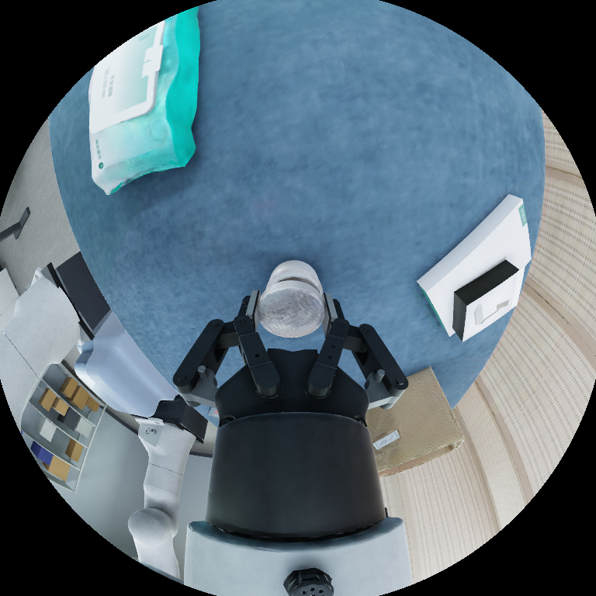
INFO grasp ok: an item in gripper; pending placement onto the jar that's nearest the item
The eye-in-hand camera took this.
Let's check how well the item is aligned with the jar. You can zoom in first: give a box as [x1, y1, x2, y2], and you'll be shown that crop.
[240, 230, 350, 340]
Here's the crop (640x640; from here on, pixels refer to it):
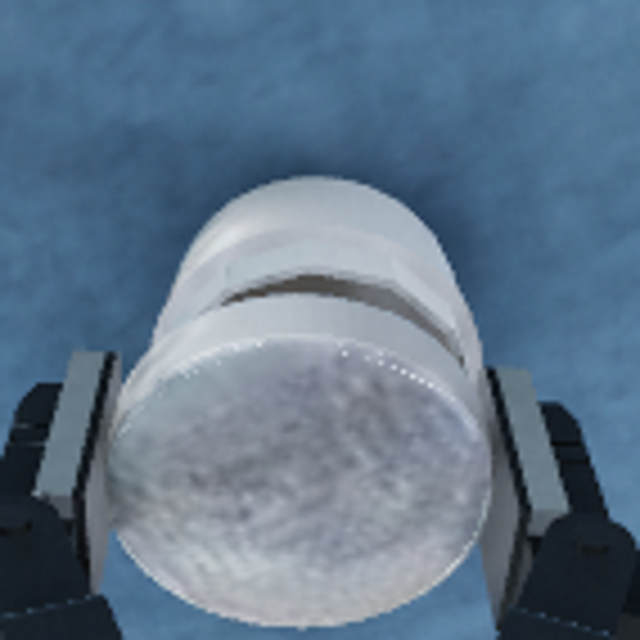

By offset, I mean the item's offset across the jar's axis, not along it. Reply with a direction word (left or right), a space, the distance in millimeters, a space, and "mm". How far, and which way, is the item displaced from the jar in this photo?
left 2.7 mm

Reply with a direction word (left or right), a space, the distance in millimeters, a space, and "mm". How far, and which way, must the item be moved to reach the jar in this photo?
right 2.7 mm

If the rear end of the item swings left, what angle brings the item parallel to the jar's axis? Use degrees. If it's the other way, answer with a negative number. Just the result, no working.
0

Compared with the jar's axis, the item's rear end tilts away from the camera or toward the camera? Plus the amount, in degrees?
away, 4°

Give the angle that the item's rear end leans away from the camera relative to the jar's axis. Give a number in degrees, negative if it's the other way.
+4
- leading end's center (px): (298, 448)
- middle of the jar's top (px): (315, 405)
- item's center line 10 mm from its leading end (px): (298, 493)
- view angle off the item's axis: 41°
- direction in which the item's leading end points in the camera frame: [-0.02, -0.62, 0.78]
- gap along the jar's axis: 11.9 mm
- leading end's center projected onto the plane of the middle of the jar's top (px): (298, 402)
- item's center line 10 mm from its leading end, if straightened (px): (298, 489)
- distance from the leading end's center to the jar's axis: 2.7 mm
